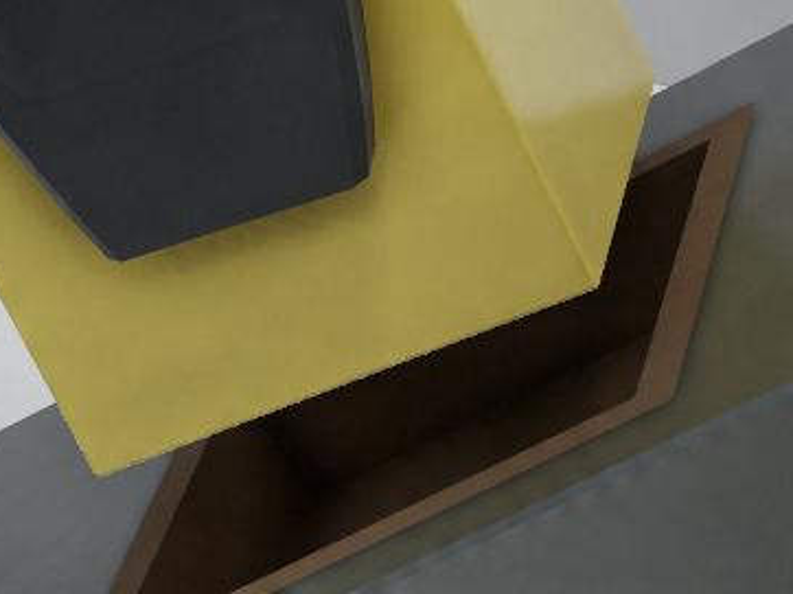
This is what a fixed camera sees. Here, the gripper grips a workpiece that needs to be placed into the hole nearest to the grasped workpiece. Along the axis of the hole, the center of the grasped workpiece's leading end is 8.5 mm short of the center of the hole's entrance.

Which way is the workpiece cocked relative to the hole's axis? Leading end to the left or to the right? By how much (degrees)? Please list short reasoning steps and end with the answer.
Leading end at (386, 272)
10 mm back along its center line: (326, 157)
If it were straight, that would be at (313, 163)
The difference has a component of 14.4 px to the right
At about 13.55 px/mm, that's 14.4 / 13.55 = 1.1 mm
Its rear end leans asin(1.1 / 10) = 6° that way, so its leading end points to the left
=> Left, 6°
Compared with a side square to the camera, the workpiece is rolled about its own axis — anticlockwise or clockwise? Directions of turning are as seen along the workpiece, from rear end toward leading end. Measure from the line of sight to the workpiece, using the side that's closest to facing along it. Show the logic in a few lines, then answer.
Across its leading end, its midline runs from (150, 363) to (631, 177)
Square to the camera, that would run from (145, 395) to (627, 148)
So it's rolled about 19° clockwise
=> Clockwise
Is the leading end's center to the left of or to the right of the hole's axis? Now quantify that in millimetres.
Right, 2.7 mm
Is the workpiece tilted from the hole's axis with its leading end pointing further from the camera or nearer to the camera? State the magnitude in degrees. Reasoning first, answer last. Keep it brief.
Leading end at (386, 272)
10 mm back along its center line: (326, 157)
If it were straight, that would be at (313, 163)
The difference has a component of 1.2 px nearer to the camera
At about 3.38 px/mm, that's 1.2 / 3.38 = 0.4 mm
Its rear end leans asin(0.4 / 10) = 2° that way, so its leading end points further from the camera
=> Further, 2°
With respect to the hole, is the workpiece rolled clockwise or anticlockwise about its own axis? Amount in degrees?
Anticlockwise, 2°
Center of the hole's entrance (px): (419, 387)
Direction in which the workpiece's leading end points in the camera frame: [0.45, 0.86, 0.24]
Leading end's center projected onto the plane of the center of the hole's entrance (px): (447, 363)
